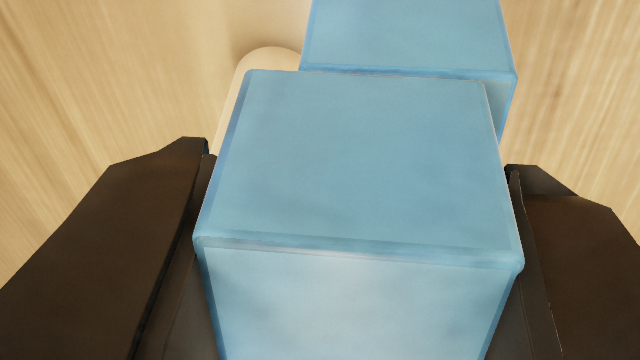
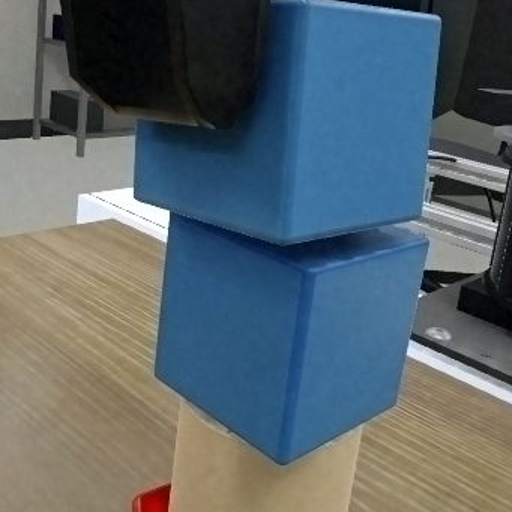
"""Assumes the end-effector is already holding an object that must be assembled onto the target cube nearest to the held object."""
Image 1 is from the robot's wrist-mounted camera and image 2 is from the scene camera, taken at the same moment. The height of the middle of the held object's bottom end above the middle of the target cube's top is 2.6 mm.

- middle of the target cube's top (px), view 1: (398, 151)
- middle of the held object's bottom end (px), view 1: (357, 164)
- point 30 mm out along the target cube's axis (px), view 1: (397, 346)
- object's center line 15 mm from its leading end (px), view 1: (352, 244)
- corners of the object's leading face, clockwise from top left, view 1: (244, 64), (485, 77), (445, 242), (259, 229)
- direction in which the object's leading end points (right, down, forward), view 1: [0.08, -0.68, 0.73]
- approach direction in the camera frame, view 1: [0.10, -0.74, 0.67]
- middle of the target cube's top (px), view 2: (299, 222)
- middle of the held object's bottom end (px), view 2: (276, 210)
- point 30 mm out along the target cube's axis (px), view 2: (327, 19)
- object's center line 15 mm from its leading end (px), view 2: (283, 106)
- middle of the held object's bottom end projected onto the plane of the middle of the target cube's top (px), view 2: (274, 228)
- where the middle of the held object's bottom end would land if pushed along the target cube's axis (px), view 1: (358, 151)

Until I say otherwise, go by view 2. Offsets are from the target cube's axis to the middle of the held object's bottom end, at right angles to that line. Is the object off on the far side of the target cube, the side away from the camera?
No

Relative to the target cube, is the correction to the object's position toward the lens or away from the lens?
Away from the lens

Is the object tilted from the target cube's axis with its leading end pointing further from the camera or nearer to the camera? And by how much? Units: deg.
4 degrees nearer

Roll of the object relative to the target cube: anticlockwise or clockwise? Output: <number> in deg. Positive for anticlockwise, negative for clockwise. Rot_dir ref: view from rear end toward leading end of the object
-1

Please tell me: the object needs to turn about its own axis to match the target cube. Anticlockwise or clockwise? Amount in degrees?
1 degree anticlockwise

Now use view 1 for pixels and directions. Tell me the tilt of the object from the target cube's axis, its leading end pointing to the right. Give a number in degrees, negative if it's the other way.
-1

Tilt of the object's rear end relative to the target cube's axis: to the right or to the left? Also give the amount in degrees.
1 degree right
